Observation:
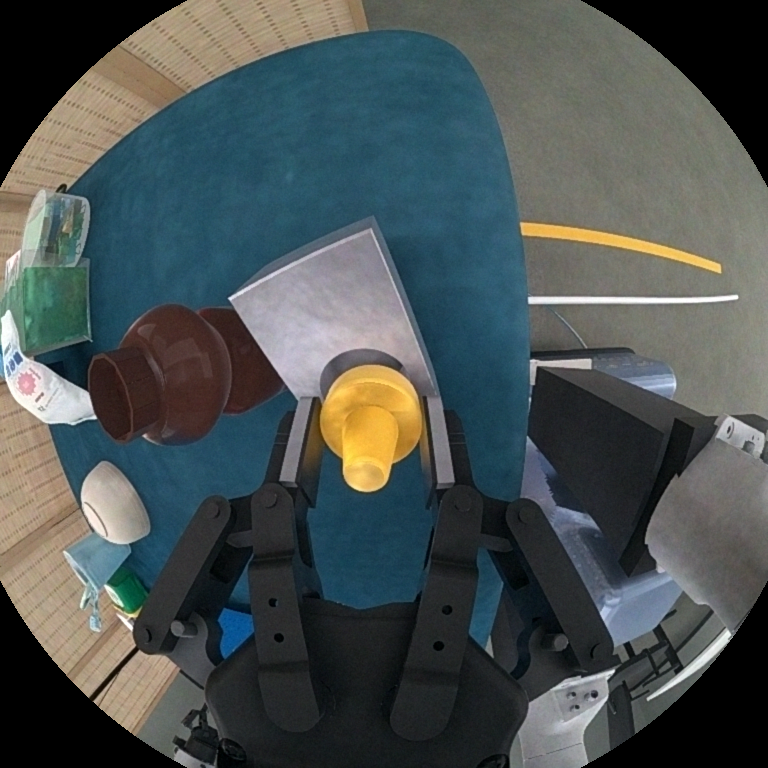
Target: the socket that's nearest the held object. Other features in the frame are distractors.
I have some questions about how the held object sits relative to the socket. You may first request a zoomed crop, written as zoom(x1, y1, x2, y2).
zoom(270, 330, 540, 600)
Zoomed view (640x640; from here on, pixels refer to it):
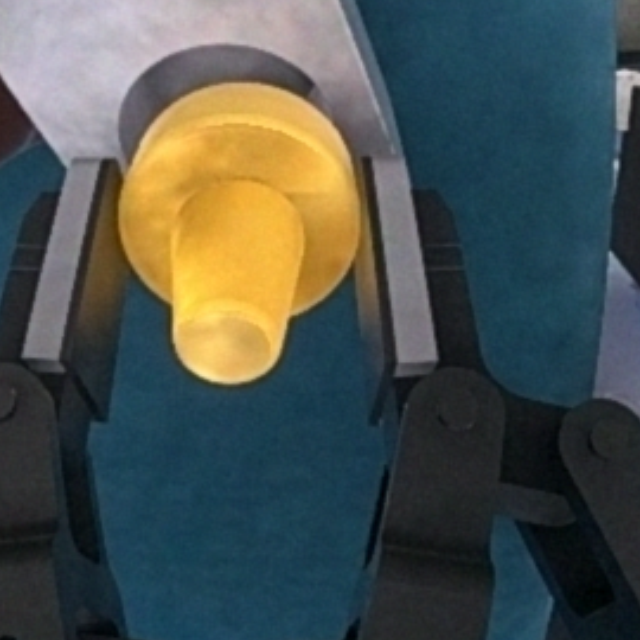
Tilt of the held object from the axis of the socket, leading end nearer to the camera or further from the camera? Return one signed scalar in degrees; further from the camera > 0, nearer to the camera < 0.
15
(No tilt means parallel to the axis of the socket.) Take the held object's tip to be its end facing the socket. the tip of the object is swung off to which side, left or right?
right
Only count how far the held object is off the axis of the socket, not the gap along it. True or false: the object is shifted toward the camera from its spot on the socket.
False
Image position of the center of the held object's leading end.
(243, 182)
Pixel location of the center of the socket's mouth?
(225, 136)
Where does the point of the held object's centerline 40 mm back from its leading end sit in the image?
(229, 324)
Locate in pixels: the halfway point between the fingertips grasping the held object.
(238, 218)
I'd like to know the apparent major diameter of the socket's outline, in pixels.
216 px
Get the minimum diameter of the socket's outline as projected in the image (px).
169 px
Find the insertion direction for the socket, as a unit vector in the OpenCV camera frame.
[-0.02, -0.62, 0.79]
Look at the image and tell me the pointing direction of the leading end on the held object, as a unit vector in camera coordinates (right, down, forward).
[0.01, -0.39, 0.92]
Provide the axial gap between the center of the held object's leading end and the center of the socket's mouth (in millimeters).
8.0 mm
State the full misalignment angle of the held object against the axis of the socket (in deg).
15 degrees
